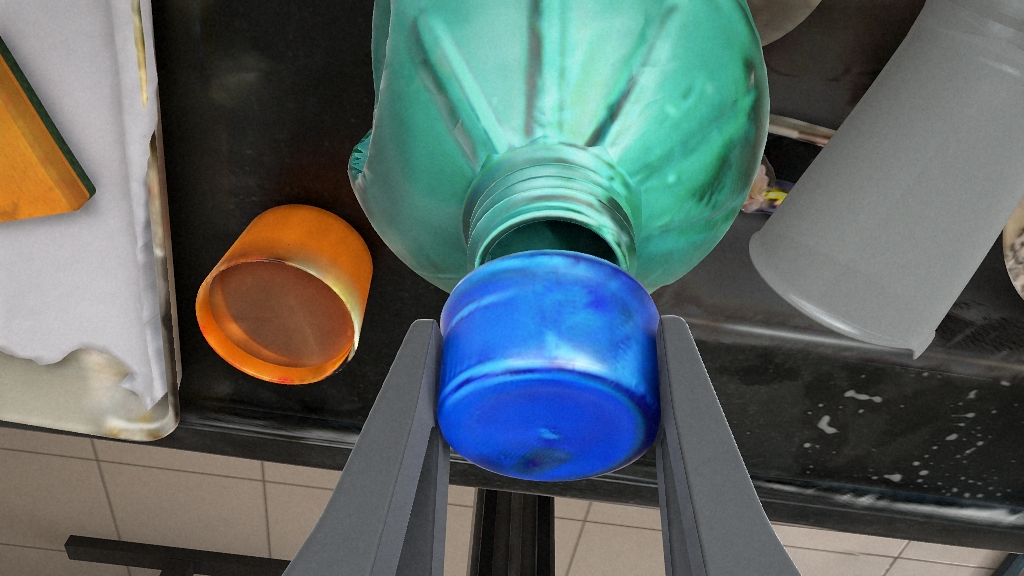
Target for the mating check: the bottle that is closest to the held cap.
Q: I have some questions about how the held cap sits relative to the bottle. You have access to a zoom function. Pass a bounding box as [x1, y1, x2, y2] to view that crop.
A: [370, 50, 750, 430]
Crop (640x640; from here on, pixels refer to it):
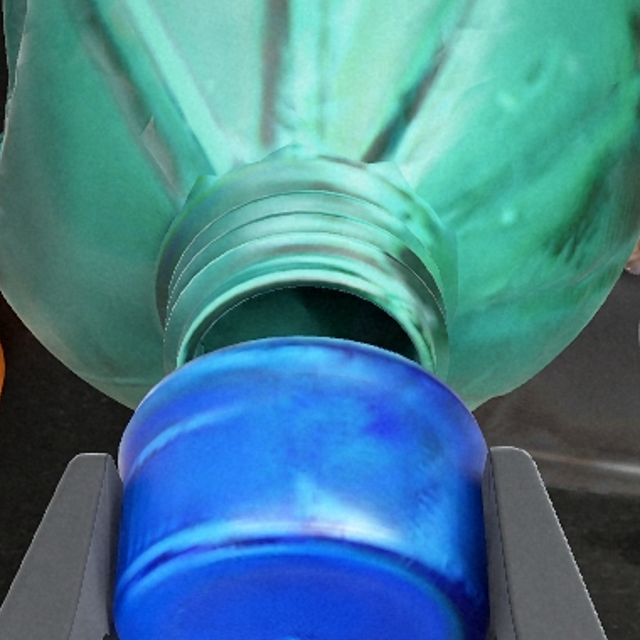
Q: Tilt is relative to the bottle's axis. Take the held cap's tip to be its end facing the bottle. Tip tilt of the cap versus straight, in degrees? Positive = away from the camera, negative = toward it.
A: -12°
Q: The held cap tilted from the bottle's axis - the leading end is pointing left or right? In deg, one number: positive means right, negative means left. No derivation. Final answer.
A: 1
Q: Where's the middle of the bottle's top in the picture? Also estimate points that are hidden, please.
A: (305, 390)
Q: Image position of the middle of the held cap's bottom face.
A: (302, 460)
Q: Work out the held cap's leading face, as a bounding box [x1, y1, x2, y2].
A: [121, 333, 486, 562]
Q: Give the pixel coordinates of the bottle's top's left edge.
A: (173, 390)
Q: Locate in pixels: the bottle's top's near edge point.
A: (305, 275)
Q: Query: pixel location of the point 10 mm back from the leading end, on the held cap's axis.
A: (301, 546)
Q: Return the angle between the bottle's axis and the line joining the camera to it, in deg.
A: 36 deg
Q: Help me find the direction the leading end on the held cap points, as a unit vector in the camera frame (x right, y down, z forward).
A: [0.04, -0.75, 0.66]
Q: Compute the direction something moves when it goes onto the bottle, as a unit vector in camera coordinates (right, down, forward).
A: [0.04, -0.59, 0.81]
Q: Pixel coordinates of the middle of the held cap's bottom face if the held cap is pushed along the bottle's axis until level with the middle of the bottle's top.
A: (302, 390)
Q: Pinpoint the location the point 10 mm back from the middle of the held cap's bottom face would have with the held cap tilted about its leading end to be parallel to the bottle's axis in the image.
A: (302, 530)
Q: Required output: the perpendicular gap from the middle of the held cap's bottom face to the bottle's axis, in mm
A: 0.4 mm
